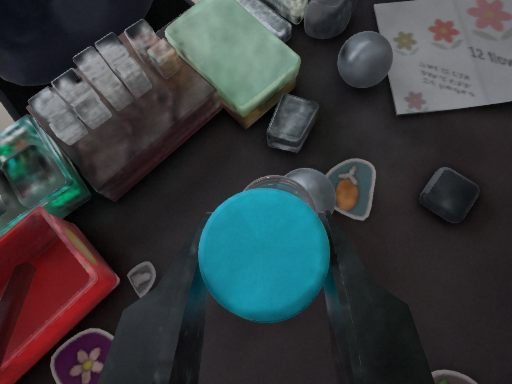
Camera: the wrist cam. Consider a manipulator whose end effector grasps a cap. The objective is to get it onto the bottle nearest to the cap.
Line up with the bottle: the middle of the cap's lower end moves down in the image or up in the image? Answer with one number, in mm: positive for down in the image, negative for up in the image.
-15.4

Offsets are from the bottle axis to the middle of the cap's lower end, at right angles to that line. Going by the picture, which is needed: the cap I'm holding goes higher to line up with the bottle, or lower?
higher
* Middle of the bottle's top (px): (274, 211)
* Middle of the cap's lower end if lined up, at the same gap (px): (273, 203)

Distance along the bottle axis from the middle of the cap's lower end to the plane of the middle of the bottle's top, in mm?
Can't tell exactly when looking along the axis: roughly 0 to 11 mm. A side view would help.
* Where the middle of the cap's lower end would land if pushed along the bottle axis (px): (267, 262)
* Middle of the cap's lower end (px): (266, 258)
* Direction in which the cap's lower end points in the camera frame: [0.07, 0.31, 0.95]
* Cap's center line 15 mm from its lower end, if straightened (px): (263, 251)
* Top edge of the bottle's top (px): (273, 174)
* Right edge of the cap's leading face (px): (326, 258)

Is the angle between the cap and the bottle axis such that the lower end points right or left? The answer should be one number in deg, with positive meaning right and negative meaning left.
-0.2
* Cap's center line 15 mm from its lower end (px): (263, 250)

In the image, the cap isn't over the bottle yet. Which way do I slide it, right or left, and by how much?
Right, 2.3 mm
